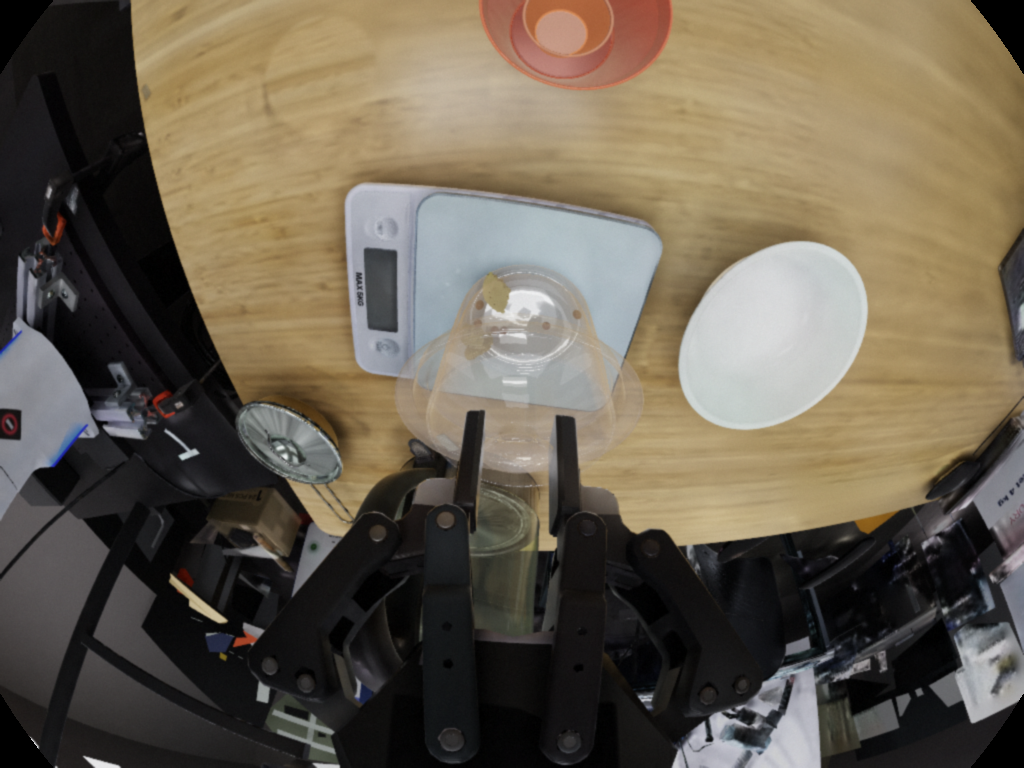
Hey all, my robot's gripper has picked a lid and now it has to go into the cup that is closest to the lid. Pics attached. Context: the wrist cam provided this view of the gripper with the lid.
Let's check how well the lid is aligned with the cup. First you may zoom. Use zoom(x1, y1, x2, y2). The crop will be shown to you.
zoom(300, 20, 850, 570)
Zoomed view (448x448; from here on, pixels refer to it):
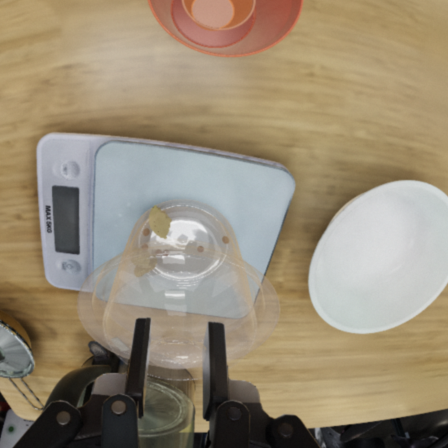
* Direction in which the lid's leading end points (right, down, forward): [0.04, -0.79, 0.61]
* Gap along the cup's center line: 9 mm
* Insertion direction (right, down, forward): [0.04, -0.64, 0.77]
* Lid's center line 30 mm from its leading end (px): (176, 355)
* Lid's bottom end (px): (178, 299)
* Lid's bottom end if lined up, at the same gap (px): (179, 347)
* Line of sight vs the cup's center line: 46°
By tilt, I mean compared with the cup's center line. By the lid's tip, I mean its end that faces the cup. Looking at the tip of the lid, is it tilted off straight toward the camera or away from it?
Toward
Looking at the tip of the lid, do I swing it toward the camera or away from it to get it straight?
Away
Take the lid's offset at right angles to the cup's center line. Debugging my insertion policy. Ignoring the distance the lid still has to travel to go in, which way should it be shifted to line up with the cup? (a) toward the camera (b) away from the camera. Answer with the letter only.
b
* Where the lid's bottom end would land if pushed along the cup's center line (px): (179, 287)
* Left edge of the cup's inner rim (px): (105, 331)
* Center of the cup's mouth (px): (179, 334)
